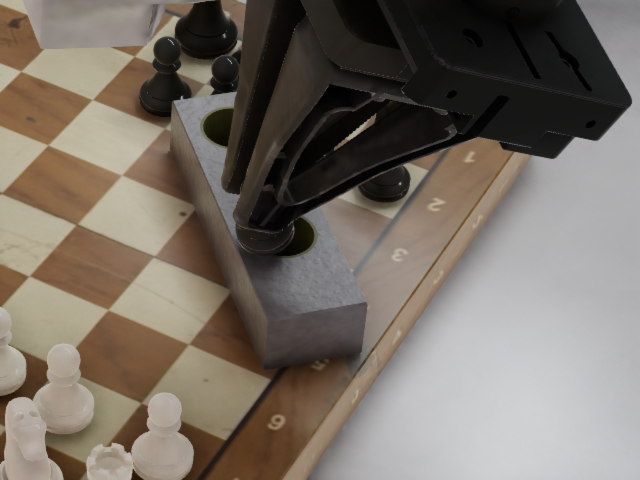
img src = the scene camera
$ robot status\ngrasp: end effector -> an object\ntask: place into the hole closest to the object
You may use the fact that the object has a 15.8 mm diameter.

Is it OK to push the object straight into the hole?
No. Swing the object's rear end 10° right and 15° farther from the camera, pivoting on its bottom. Shift the object 4.5 mm right and 5.2 mm farther from the camera. Then guide it straight in.
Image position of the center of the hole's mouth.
[282, 234]
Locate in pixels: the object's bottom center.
[265, 232]
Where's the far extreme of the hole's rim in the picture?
[284, 212]
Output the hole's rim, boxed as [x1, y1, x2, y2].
[250, 212, 314, 256]
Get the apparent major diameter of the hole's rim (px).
64
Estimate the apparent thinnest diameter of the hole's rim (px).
43
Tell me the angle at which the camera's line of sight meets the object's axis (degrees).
34
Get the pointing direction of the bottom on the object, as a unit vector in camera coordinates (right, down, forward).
[0.11, 0.54, 0.83]
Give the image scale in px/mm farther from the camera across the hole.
2.5
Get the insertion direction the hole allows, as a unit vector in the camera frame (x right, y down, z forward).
[-0.08, 0.73, 0.68]
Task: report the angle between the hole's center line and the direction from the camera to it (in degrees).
48
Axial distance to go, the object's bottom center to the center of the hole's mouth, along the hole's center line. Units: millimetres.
4.9 mm
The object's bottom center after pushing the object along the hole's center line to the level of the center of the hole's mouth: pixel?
[264, 245]
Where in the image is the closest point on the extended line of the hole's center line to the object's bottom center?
[283, 220]
